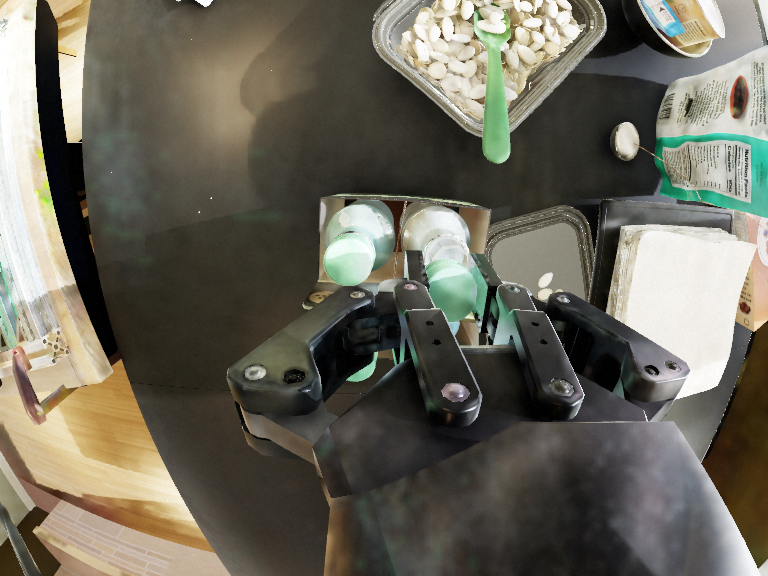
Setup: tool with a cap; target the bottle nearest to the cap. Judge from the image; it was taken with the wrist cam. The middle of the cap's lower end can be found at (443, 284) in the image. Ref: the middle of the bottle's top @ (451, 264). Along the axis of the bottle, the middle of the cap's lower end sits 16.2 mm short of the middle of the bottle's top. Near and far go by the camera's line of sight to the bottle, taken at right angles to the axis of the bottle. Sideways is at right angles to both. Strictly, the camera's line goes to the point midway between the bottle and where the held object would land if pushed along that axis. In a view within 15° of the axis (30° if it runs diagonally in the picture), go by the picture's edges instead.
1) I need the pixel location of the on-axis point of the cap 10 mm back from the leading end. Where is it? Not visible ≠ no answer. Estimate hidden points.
(447, 290)
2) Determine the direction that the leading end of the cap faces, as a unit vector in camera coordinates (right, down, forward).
[0.00, -0.28, 0.96]
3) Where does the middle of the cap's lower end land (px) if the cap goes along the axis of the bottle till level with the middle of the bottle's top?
(439, 274)
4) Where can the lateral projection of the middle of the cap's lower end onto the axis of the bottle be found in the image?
(456, 272)
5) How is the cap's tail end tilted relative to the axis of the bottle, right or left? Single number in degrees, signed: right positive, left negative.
2
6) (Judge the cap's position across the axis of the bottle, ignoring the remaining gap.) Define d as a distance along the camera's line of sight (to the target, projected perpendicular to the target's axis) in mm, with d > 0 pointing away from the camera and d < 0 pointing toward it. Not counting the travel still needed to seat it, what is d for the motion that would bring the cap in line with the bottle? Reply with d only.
-1.8
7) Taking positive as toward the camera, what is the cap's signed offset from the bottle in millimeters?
-1.8 mm
